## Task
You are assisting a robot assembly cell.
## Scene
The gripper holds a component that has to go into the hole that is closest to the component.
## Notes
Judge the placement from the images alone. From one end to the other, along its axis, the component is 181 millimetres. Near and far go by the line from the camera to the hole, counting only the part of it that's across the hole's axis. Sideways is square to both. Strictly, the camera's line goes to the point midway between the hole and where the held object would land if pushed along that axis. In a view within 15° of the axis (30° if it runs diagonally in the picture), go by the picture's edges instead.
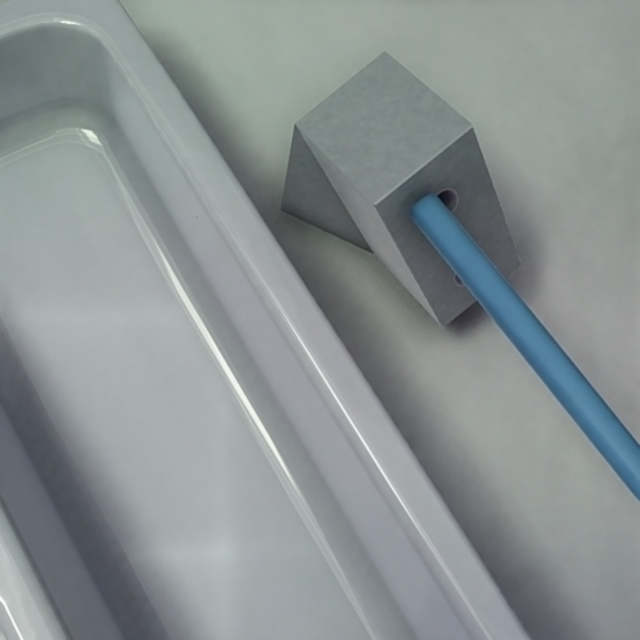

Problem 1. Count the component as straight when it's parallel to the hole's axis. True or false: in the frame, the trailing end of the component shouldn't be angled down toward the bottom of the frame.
True

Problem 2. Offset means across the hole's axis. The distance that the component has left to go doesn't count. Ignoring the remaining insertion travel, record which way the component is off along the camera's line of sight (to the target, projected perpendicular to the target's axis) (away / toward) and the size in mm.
Toward, 8.1 mm

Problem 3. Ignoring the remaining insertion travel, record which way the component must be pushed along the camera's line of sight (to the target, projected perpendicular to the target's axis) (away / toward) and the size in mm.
Away, 8.1 mm

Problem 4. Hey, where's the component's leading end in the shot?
(423, 205)

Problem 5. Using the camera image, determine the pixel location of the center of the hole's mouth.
(440, 207)

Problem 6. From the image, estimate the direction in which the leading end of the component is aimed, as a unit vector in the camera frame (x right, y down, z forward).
[-0.47, -0.71, 0.52]

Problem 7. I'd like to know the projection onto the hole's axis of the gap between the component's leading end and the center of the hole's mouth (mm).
1.9 mm

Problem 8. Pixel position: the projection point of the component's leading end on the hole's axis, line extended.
(445, 211)

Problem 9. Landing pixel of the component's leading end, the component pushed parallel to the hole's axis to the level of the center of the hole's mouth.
(418, 201)

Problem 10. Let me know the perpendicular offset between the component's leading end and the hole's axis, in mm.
8.5 mm
